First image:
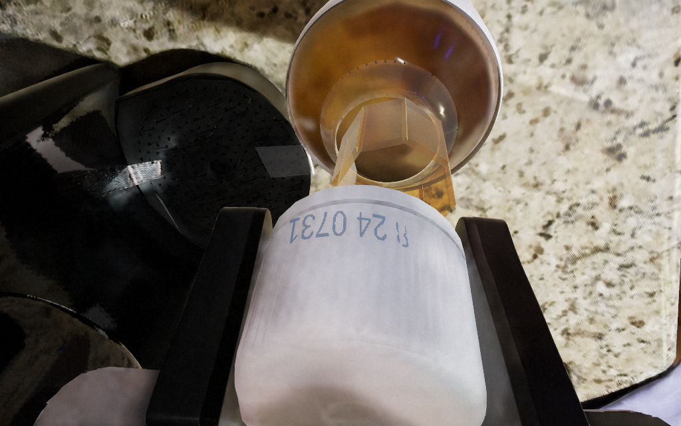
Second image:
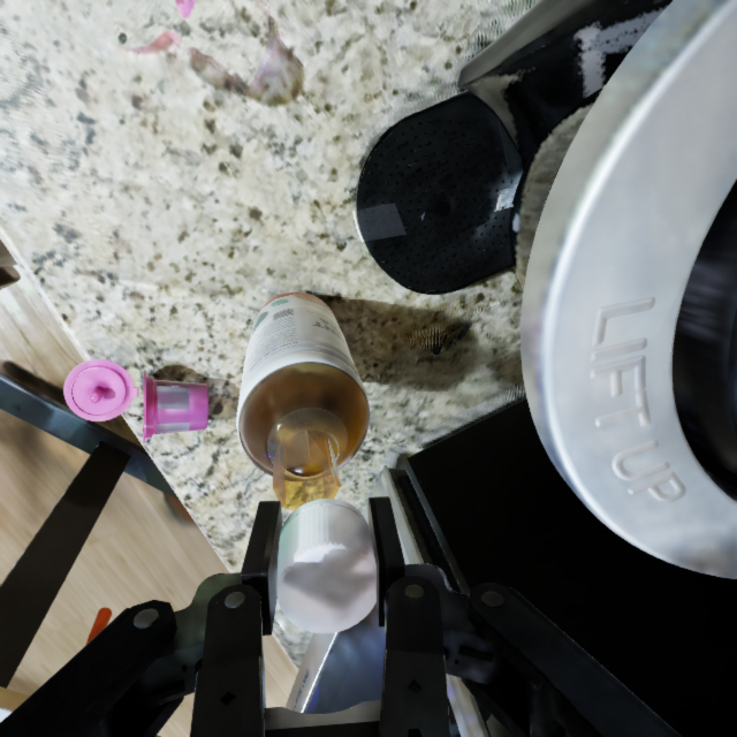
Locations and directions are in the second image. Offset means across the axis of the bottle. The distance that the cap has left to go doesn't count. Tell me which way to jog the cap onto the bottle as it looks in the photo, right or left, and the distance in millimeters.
Left, 4.2 millimeters

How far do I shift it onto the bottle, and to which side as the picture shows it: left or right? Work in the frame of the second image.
4.2 mm to the left

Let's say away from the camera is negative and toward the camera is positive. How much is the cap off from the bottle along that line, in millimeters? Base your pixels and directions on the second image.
-2.8 mm

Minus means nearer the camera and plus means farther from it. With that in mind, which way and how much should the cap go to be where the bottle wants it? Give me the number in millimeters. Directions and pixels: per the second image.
-2.8 mm

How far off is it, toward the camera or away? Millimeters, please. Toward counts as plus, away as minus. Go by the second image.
-2.8 mm

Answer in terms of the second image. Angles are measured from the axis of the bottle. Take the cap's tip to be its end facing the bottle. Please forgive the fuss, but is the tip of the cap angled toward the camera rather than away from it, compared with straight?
No
